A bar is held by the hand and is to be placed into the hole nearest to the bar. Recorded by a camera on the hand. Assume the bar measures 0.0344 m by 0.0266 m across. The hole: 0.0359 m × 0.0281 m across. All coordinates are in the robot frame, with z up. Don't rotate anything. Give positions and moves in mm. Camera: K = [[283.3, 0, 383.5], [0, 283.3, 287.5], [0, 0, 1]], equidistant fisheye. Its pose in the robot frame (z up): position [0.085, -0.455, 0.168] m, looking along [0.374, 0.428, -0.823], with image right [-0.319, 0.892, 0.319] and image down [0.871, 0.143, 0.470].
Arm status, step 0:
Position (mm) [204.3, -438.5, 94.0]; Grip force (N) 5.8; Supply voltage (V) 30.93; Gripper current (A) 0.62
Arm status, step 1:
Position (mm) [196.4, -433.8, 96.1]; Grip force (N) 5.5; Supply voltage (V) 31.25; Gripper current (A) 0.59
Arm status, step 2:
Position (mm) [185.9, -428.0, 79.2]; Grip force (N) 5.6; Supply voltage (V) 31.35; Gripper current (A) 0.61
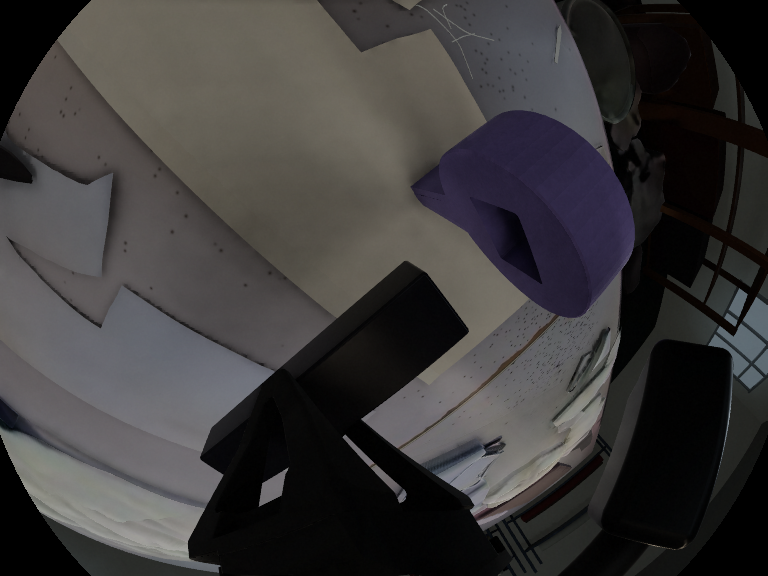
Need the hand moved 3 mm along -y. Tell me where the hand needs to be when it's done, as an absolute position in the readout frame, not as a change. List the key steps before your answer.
Now at [185.9, -428.0, 79.2]
Move by [0.0, -3.0, 0.0]
x: 185.9 + 0.0 = 185.9
y: -428.0 - 3.0 = -431.0
z: 79.2 + 0.0 = 79.2
Answer: [185.9, -431.0, 79.2]
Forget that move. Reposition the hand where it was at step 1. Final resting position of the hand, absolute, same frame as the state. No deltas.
[196.4, -433.8, 96.1]
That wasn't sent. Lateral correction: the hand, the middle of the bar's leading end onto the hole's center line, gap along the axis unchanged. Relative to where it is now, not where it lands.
[-5.0, -7.5, 13.2]
